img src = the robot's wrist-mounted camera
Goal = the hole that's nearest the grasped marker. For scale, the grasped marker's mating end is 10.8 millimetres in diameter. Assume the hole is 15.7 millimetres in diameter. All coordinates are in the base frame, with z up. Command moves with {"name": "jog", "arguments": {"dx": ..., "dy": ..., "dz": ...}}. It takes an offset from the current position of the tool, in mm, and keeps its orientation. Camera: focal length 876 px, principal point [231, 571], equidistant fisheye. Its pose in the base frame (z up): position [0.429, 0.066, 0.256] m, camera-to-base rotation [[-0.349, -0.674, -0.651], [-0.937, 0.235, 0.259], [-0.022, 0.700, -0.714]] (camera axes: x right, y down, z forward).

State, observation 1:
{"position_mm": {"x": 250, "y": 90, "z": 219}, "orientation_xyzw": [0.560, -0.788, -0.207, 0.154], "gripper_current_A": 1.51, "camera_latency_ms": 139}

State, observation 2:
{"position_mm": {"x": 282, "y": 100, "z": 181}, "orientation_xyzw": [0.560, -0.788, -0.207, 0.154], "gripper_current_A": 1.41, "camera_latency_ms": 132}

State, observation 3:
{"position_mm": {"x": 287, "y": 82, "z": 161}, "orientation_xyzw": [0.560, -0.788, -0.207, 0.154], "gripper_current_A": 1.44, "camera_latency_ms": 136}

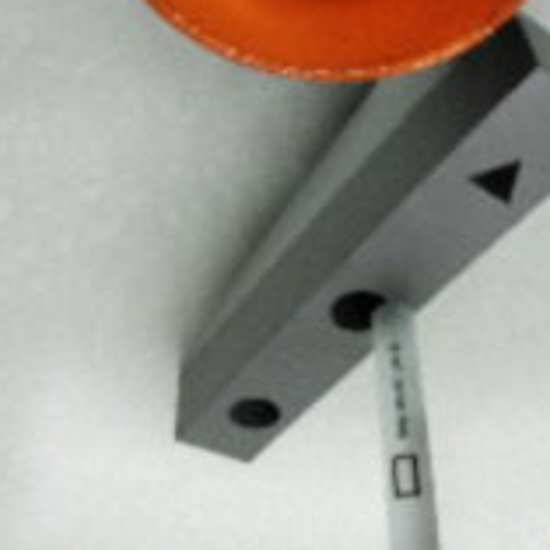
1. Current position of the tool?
{"x": 287, "y": 82, "z": 161}
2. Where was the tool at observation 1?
{"x": 250, "y": 90, "z": 219}
